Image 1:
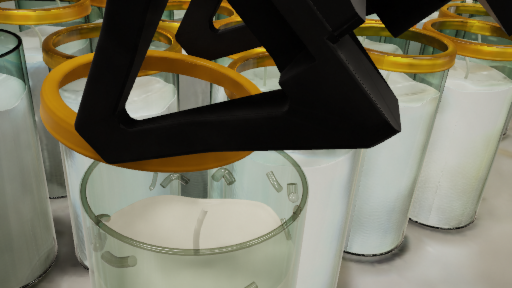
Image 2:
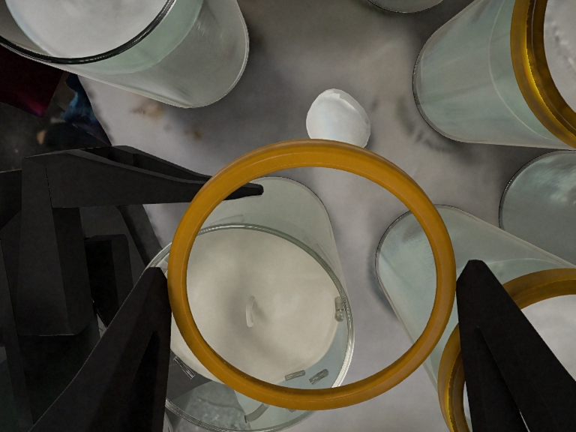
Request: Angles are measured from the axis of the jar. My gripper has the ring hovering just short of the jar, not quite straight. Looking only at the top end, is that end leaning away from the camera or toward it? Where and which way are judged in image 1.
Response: Toward the camera.

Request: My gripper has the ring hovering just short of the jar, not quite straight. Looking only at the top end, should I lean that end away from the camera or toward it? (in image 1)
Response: Away from the camera.

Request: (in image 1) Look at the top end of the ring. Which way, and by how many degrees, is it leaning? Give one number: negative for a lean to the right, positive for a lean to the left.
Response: -6°

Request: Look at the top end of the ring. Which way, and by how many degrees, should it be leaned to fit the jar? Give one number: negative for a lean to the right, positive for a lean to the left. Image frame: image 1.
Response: +6°

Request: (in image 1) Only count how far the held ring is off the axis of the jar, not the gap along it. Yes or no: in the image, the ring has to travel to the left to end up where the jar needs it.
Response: No

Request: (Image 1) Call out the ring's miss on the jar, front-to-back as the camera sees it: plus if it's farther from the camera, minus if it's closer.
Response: +27.7 mm

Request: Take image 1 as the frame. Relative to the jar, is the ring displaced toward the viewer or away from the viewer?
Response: Away from the viewer
